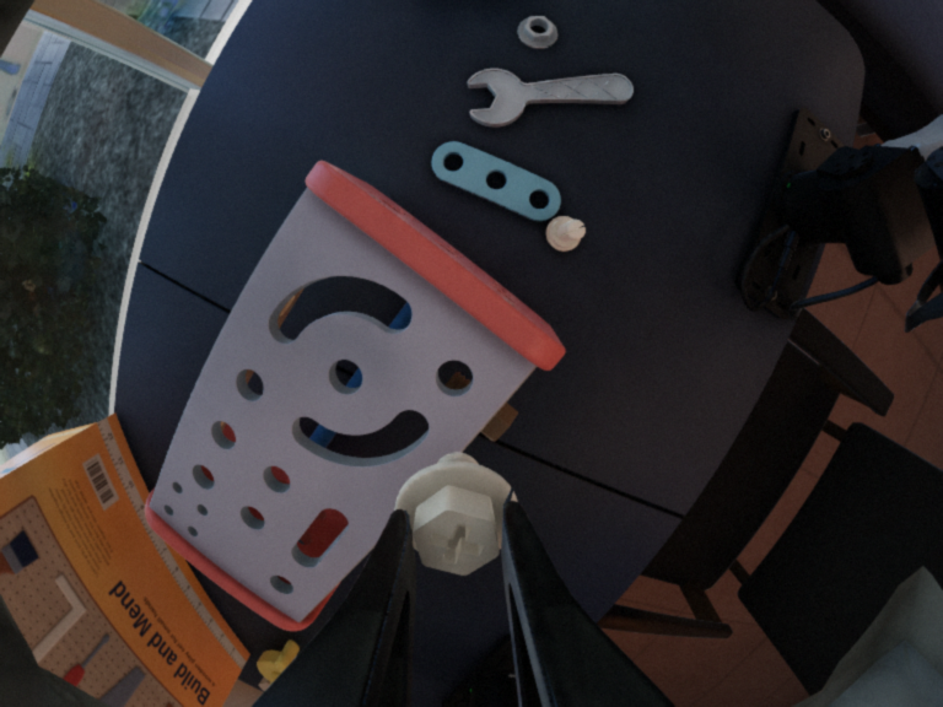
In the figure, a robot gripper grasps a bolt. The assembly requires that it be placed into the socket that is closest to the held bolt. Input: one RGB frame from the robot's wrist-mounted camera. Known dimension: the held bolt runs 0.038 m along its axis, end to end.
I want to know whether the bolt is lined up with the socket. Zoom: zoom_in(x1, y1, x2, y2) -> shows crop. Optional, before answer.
zoom_in(350, 330, 650, 630)
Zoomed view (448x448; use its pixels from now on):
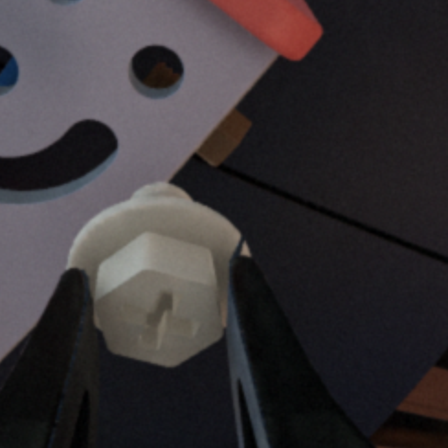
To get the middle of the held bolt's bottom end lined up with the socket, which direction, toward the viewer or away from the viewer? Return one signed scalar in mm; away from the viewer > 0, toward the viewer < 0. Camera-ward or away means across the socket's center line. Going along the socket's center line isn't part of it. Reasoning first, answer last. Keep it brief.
Leading end at [159, 206], socket at [155, 72]
Gap along the axis ≈ 46.7 mm
Pushed straight in, it lands at [170, 128]
Its miss has a component of 51.7 px away from the viewer
Scale that way ≈ 3.38 px/mm
Offset = 51.7 / 3.38 = 15.3 mm
Answer: -15.3
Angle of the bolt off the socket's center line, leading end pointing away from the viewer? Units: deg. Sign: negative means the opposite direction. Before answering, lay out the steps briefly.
If it were straight, the bolt would be seen about 29° from end-on
It's seen about 30° from end-on
Its back end leans 30 - 29 = 1° away from the viewer, so its leading end points toward the viewer
Answer: -1
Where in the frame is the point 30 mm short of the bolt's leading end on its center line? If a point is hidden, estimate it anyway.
[157, 292]
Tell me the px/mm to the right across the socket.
3.6
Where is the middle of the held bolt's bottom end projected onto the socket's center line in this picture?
[138, 135]
